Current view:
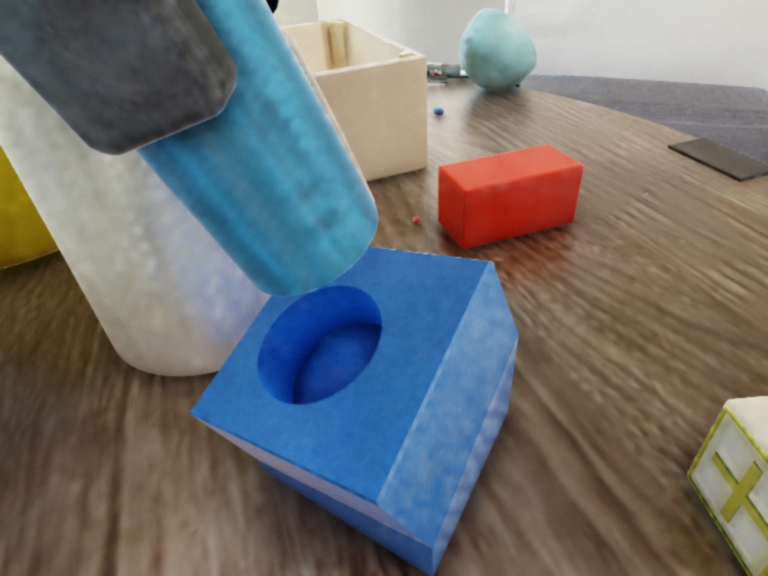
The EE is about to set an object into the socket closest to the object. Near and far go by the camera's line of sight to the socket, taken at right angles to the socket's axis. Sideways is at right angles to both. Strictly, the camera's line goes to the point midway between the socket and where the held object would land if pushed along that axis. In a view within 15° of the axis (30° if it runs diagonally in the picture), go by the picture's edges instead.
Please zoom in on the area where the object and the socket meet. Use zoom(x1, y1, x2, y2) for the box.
zoom(130, 100, 530, 500)
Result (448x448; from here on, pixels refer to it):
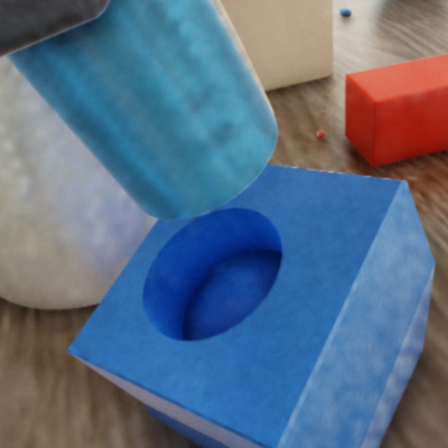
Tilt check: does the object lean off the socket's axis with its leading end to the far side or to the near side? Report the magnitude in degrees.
2.0° to the near side
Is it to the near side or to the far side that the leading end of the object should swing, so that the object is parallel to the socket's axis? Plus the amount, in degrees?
2.0° to the far side
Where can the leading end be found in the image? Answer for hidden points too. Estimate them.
(206, 159)
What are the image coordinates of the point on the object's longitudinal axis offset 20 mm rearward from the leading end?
(145, 72)
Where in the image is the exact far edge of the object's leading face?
(178, 129)
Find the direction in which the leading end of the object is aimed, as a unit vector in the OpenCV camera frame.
[0.39, 0.63, 0.67]
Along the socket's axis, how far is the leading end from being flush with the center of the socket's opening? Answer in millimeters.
23.0 mm
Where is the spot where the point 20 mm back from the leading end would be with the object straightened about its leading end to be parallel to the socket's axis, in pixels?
(145, 73)
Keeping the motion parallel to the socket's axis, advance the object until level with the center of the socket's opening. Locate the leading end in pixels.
(258, 232)
